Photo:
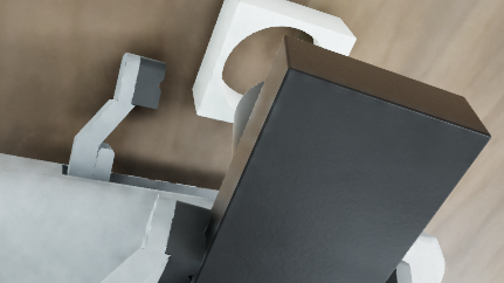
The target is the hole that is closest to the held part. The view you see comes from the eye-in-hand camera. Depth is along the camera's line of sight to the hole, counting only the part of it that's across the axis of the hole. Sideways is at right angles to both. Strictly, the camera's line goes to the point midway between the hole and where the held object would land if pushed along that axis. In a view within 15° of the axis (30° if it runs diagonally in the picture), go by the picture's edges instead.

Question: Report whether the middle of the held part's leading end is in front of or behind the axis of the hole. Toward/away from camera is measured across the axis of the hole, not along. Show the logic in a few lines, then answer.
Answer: Leading end at (285, 121), hole at (275, 77)
Gap along the axis ≈ 22.1 mm
Pushed straight in, it lands at (271, 90)
Its miss has a component of 10.2 px away from the viewer
Scale that way ≈ 2.23 px/mm
Offset = 10.2 / 2.23 = 4.6 mm
Final answer: behind
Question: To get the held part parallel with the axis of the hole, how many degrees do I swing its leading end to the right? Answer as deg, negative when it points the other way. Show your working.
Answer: Leading end at (285, 121)
50 mm back along its center line: (294, 218)
If it were straight, that would be at (326, 222)
The difference has a component of 28.2 px to the left
At about 3.68 px/mm, that's 28.2 / 3.68 = 7.7 mm
Its rear end leans asin(7.7 / 50) = 9° that way, so its leading end points to the right
Final answer: -9
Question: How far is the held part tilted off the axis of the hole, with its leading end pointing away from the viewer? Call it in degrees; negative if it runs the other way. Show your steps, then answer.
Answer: Leading end at (285, 121)
50 mm back along its center line: (294, 218)
If it were straight, that would be at (326, 222)
The difference has a component of 13.1 px toward the viewer
At about 2.54 px/mm, that's 13.1 / 2.54 = 5.2 mm
Its rear end leans asin(5.2 / 50) = 6° that way, so its leading end points away from the viewer
Final answer: 6
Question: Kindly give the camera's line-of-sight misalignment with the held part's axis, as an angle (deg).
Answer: 32 deg
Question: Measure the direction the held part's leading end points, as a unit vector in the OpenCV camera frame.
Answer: [-0.01, -0.55, 0.83]
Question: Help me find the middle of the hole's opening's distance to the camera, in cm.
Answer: 19.9 cm
